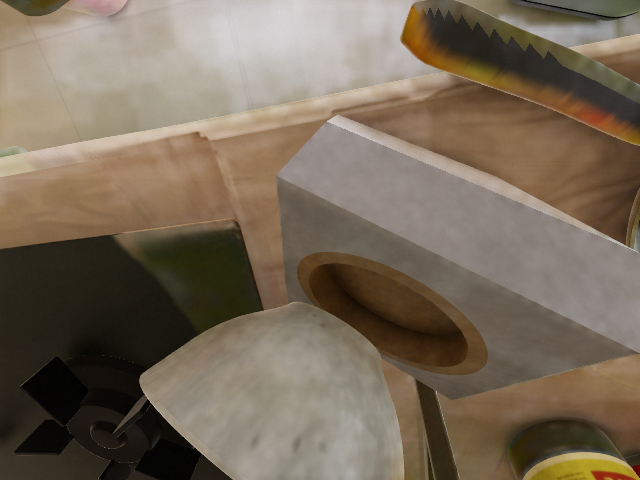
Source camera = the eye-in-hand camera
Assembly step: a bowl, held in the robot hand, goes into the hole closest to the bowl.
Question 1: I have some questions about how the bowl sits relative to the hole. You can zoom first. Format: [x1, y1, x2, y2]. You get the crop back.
[130, 100, 510, 480]
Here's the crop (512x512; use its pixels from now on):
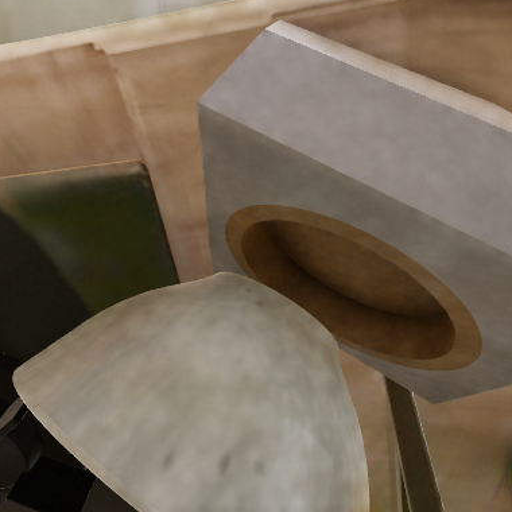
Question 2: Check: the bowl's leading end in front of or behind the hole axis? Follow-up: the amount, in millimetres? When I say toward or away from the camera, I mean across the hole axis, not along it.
In front, 11.2 mm
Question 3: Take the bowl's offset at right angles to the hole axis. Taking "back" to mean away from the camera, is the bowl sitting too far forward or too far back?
too far forward
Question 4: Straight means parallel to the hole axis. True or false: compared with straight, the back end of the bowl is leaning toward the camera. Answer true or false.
false
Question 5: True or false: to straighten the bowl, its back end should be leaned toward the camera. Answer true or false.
true
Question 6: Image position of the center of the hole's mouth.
(336, 294)
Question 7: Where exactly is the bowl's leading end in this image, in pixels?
(273, 314)
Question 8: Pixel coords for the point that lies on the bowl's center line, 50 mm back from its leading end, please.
(190, 459)
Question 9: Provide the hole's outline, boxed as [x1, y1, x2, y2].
[240, 220, 456, 359]
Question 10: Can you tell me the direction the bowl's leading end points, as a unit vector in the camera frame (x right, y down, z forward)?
[0.51, -0.73, 0.46]
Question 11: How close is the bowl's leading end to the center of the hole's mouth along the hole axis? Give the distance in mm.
22.9 mm
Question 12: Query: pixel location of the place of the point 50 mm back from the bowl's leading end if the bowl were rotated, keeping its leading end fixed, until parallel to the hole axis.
(190, 460)
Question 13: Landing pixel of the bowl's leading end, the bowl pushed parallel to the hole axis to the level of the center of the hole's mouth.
(302, 262)
